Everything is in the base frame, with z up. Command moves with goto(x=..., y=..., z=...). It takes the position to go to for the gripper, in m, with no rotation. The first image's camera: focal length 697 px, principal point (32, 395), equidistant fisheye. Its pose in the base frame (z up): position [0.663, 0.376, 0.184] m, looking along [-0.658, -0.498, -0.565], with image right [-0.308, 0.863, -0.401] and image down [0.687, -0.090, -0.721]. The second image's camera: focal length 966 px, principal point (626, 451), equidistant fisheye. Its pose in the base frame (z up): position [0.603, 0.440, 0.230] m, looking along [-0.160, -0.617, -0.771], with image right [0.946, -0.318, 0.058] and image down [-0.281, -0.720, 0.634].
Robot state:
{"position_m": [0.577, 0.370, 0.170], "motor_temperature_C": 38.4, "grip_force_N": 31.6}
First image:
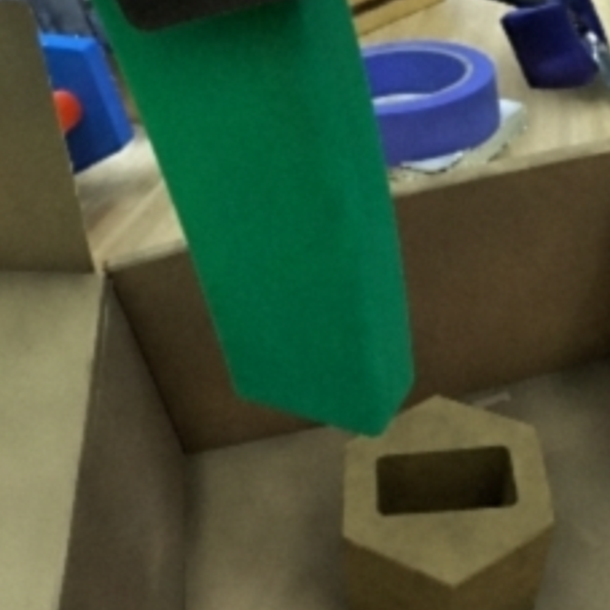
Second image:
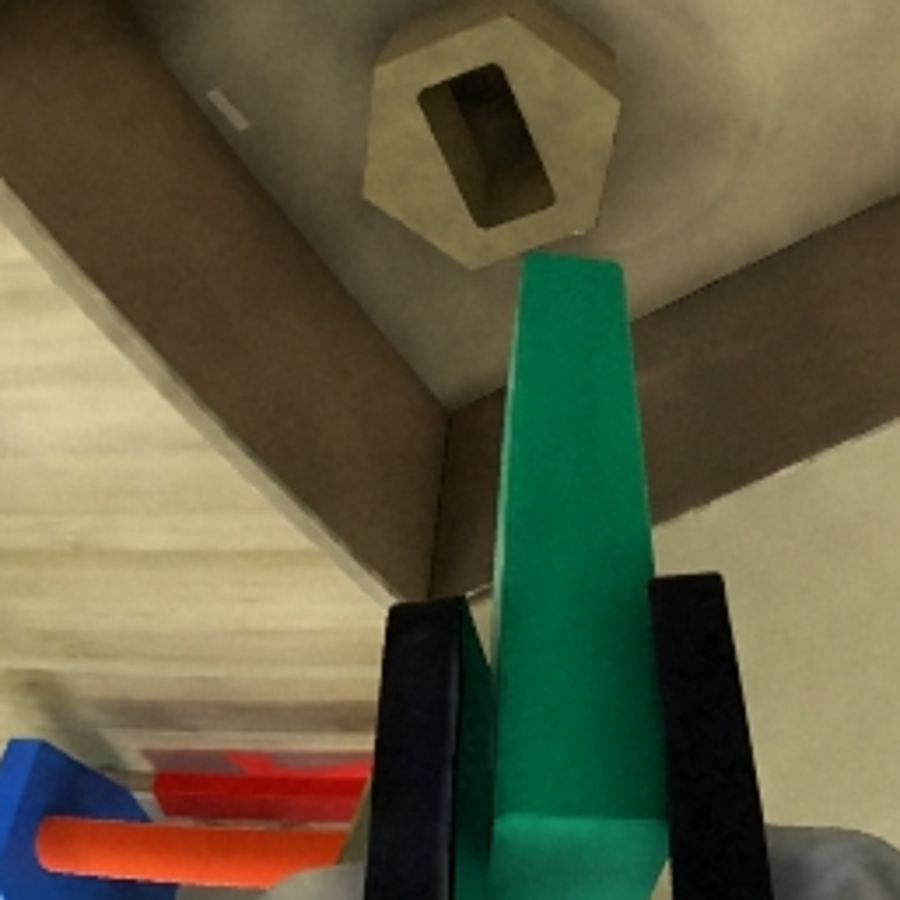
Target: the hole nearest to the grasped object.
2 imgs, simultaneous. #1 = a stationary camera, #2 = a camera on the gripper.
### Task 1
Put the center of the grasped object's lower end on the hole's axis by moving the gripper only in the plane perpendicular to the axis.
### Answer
goto(x=0.571, y=0.391, z=0.170)

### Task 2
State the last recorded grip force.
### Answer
31.6 N

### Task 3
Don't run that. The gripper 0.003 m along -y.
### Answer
goto(x=0.577, y=0.367, z=0.170)
